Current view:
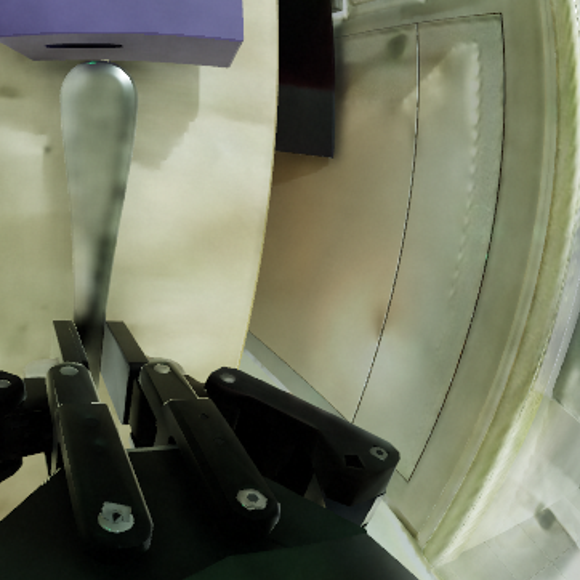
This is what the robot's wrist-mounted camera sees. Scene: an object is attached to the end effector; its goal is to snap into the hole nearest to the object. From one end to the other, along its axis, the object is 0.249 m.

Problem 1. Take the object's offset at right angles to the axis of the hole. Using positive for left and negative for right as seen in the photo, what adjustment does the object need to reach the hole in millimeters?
+5 mm
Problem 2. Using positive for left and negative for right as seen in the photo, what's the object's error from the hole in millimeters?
-5 mm
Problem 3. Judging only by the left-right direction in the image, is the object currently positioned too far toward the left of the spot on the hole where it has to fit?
No
